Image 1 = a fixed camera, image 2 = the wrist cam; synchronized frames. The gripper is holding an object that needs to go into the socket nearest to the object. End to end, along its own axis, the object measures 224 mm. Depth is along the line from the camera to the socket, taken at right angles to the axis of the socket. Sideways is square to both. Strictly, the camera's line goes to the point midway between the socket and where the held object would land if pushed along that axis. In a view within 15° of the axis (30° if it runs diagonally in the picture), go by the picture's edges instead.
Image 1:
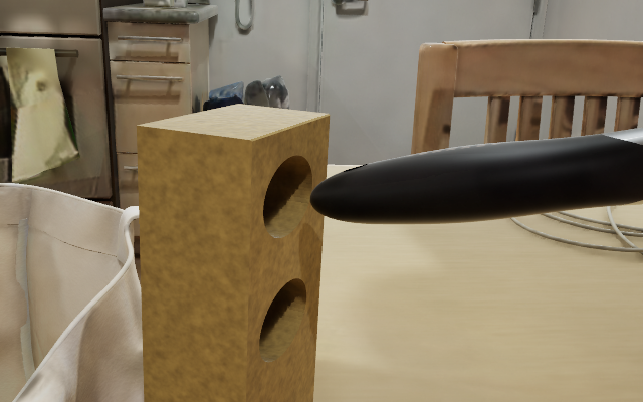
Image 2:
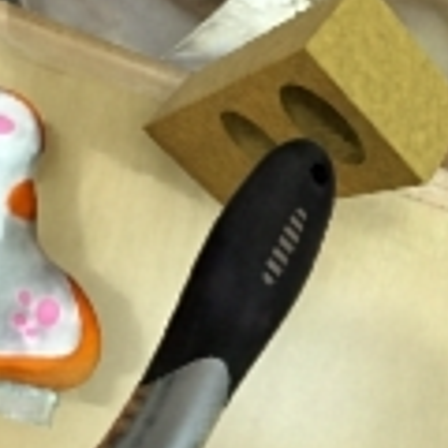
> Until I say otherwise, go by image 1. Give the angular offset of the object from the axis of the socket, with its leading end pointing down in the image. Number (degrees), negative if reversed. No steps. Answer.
13.6
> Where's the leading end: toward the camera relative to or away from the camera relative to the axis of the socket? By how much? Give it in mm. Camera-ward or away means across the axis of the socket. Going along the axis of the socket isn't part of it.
Away, 3.7 mm
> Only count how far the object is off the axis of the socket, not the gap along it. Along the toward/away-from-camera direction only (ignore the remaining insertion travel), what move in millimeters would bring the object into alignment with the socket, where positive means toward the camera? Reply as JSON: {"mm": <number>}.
{"mm": 3.7}
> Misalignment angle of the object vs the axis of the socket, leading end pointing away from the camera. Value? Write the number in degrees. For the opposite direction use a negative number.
3.7
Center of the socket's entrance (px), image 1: (290, 196)
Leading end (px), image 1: (312, 199)
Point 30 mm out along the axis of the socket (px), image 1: (392, 212)
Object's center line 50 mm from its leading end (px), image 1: (491, 180)
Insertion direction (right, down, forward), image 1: [-0.93, -0.15, 0.33]
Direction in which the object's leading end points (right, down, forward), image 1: [-0.92, 0.09, 0.38]
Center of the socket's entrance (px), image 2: (321, 126)
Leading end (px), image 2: (318, 147)
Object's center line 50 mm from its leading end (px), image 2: (249, 279)
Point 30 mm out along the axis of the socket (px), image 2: (266, 201)
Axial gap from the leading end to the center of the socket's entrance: 5.4 mm
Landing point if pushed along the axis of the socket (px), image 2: (327, 135)
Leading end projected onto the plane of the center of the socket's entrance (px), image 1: (294, 196)
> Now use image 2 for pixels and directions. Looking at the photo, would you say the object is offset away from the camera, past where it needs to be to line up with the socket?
Yes
